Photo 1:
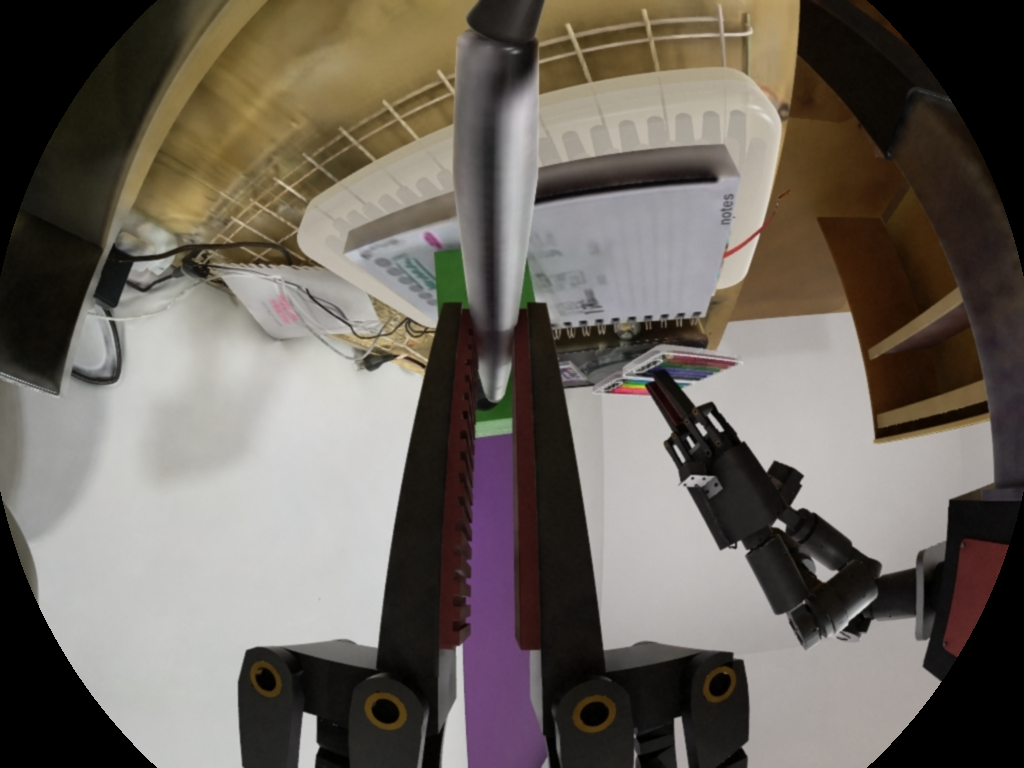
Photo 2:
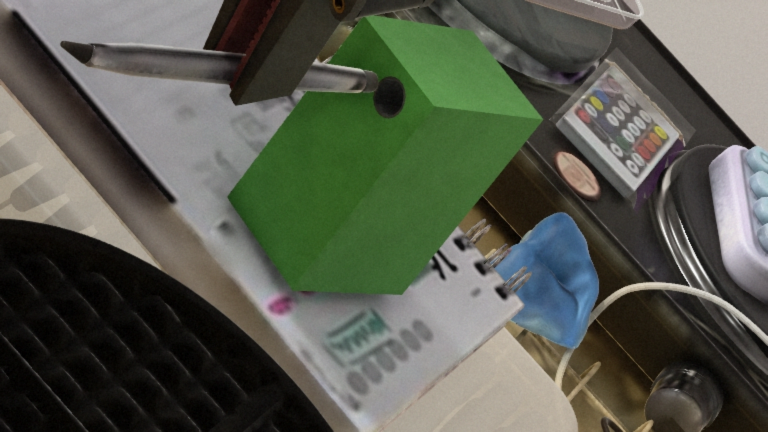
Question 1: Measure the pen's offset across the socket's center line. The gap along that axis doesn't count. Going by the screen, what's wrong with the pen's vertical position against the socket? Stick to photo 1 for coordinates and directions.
It's low
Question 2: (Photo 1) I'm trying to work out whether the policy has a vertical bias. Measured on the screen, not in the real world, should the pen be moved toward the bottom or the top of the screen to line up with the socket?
Top
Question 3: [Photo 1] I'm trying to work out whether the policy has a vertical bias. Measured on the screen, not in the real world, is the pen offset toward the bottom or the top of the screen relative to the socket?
Bottom
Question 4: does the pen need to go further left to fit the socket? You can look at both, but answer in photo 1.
yes
